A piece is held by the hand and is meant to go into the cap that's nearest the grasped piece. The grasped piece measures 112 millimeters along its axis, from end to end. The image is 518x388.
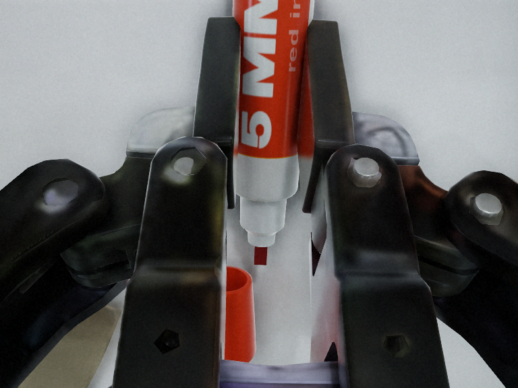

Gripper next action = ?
Move the piece 0.92 cm left and 0.25 cm to the far side. Then slide it straight in.
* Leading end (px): (260, 262)
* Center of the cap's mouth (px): (224, 279)
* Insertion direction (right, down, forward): [-0.04, 0.92, 0.38]
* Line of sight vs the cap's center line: 58.1°
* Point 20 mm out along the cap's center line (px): (225, 211)
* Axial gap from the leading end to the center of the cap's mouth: 0.70 cm
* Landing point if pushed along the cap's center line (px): (259, 285)
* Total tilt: 0.5°
